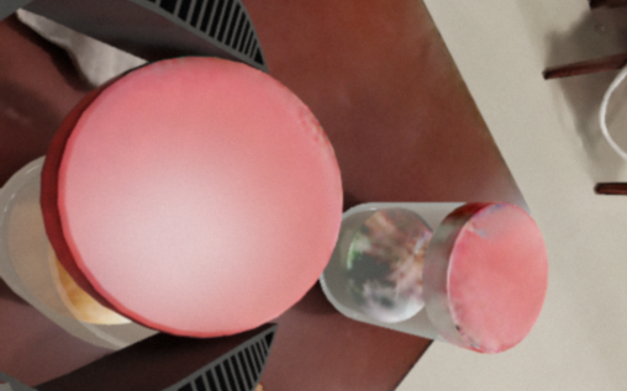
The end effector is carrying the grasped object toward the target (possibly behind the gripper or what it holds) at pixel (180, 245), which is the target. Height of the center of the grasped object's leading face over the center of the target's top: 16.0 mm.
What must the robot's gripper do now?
Shift the grasped object 13.8 mm down in the image and 0.8 mm farther from the camera. Then slide it straight on.
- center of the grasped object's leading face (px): [201, 198]
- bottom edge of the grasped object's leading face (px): [191, 329]
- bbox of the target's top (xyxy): [47, 136, 282, 353]
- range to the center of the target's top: 19.3 cm
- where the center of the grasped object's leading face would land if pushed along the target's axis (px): [180, 198]
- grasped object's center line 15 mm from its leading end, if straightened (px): [222, 198]
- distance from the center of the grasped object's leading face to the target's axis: 13.8 mm
